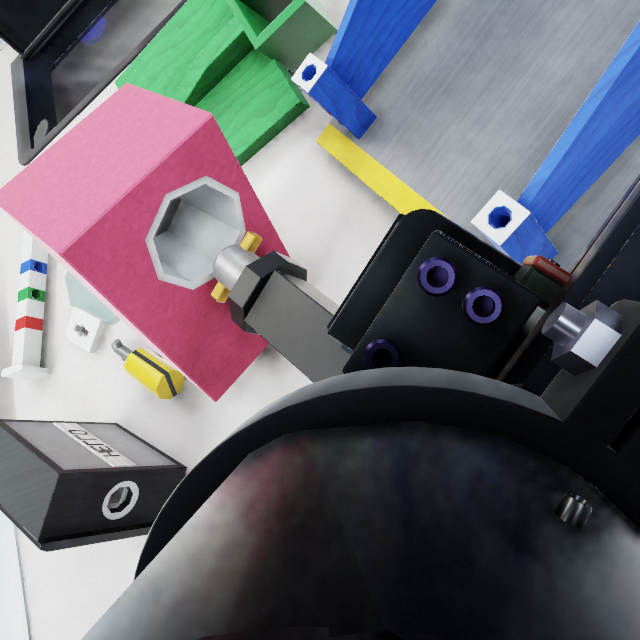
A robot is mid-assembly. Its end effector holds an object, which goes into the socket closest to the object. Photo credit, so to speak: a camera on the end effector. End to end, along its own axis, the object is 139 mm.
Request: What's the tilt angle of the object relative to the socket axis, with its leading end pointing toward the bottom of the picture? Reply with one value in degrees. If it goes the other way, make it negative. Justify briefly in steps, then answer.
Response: Leading end at (228, 261)
50 mm back along its center line: (322, 337)
If it were straight, that would be at (326, 319)
The difference has a component of 18.5 px toward the bottom of the picture
At about 3.15 px/mm, that's 18.5 / 3.15 = 5.9 mm
Its tail end leans asin(5.9 / 50) = 7° that way, so its leading end points toward the top of the picture
Final answer: -7
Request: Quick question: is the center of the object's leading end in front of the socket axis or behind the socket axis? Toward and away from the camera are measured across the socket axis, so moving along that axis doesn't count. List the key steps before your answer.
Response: Leading end at (228, 261), socket at (199, 235)
Gap along the axis ≈ 1.8 mm
Pushed straight in, it lands at (225, 259)
Its miss has a component of 35.0 px away from the viewer
Scale that way ≈ 2.14 px/mm
Offset = 35.0 / 2.14 = 16.4 mm
Final answer: Behind
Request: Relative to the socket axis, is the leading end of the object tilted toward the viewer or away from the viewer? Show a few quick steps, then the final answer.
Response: If it were straight, the object would be seen about 44° from end-on
It's seen about 49° from end-on
Its tail end leans 49 - 44 = 5° away from the viewer, so its leading end points toward the viewer
Final answer: Toward
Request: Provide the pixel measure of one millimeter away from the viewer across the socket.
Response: 2.3
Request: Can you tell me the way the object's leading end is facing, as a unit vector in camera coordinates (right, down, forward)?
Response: [-0.68, -0.54, 0.49]
